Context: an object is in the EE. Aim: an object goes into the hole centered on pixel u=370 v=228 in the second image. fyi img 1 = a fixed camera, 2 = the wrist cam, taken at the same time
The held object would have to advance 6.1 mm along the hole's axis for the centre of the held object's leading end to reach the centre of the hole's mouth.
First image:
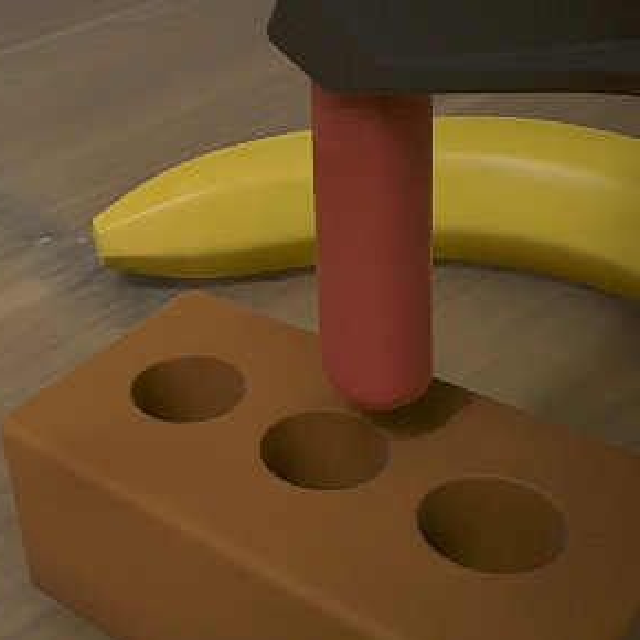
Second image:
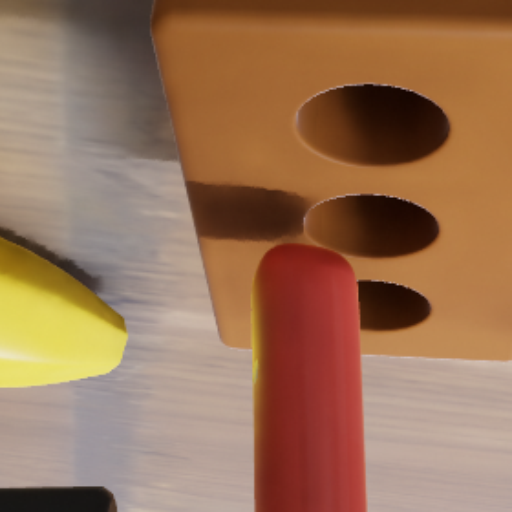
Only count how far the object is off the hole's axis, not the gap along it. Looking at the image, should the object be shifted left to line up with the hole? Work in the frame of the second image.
No
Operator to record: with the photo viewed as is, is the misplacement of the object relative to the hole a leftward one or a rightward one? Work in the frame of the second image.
Leftward
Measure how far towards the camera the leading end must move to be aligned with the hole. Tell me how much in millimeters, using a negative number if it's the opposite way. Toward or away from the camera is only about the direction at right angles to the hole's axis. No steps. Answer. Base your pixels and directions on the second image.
-2.6
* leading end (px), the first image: (375,393)
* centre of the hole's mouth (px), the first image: (324,447)
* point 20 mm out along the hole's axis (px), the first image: (326,343)
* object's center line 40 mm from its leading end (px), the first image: (388,163)
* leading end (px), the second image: (303,253)
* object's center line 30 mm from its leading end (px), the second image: (291,464)
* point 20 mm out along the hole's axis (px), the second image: (366,357)
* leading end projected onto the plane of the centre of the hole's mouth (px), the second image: (305,216)
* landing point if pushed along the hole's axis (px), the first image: (374,424)
